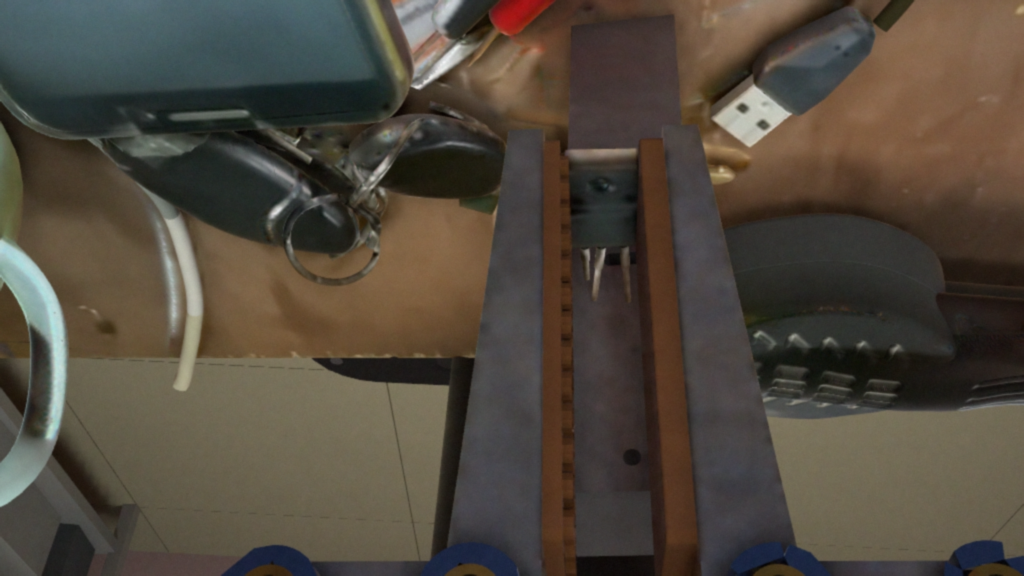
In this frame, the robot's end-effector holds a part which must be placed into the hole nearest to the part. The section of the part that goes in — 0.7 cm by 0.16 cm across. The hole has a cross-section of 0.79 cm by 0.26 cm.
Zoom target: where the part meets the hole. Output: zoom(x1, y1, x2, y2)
zoom(430, 80, 750, 400)
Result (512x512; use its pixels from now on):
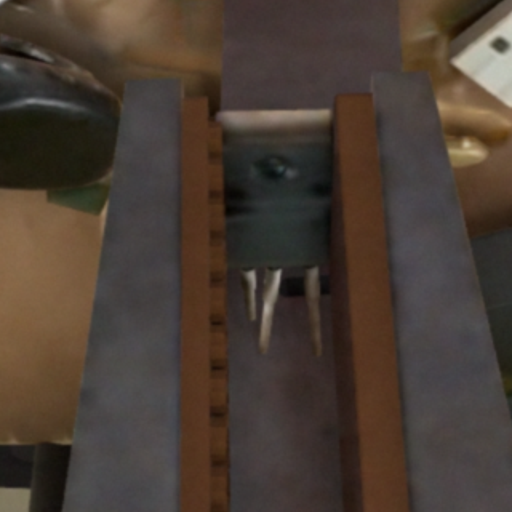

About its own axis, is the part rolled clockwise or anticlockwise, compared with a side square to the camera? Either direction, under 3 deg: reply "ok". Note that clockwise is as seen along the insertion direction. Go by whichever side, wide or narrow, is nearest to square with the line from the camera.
Clockwise

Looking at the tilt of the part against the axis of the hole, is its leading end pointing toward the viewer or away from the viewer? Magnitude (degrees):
2 deg away

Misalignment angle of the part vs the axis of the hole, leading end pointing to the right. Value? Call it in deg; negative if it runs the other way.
-1

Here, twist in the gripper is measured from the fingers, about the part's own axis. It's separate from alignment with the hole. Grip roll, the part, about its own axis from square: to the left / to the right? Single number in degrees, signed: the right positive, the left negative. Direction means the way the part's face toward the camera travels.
-3

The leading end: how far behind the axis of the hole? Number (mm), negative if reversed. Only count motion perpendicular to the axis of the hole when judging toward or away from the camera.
-9

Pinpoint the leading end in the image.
(290, 353)

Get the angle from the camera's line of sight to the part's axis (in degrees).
35

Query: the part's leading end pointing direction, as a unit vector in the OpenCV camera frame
[0.15, 0.58, 0.80]

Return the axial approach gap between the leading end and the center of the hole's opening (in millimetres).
2

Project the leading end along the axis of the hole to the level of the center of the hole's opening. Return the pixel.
(292, 364)

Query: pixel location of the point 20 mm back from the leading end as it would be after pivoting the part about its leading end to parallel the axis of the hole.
(267, 215)
